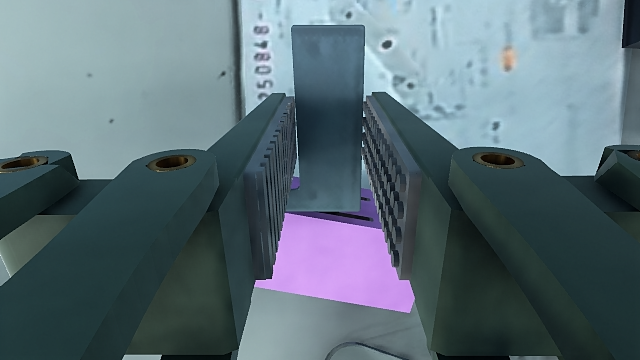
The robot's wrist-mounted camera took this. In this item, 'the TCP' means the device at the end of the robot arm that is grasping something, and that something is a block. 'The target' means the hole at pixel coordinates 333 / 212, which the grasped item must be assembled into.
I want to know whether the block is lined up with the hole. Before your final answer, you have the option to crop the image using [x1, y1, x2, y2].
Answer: [160, 0, 490, 330]
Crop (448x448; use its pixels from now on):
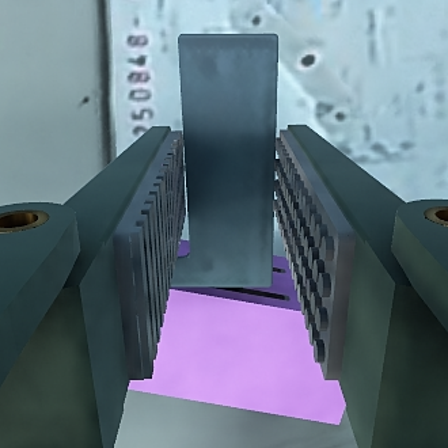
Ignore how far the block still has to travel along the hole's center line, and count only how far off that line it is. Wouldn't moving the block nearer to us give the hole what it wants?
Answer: No
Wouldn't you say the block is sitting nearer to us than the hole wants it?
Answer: Yes
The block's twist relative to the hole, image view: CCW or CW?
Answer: CCW
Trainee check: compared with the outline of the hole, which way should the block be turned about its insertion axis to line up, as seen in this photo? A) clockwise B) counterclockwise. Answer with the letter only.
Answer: A
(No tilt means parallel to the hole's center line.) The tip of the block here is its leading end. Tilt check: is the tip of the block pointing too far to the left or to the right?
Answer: right
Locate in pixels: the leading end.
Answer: [220, 287]
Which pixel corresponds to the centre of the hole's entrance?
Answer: [234, 289]
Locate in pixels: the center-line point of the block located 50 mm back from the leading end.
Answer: [225, 101]
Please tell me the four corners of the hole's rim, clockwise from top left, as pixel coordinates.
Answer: [185, 278], [284, 295], [285, 300], [184, 282]
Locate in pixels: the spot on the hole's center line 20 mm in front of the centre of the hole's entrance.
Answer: [247, 227]
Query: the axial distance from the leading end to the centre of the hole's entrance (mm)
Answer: 4.1 mm
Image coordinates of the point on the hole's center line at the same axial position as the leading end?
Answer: [237, 277]
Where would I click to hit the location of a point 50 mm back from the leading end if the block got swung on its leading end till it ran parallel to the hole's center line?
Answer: [254, 105]
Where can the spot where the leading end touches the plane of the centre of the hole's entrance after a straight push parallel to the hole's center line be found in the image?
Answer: [217, 299]
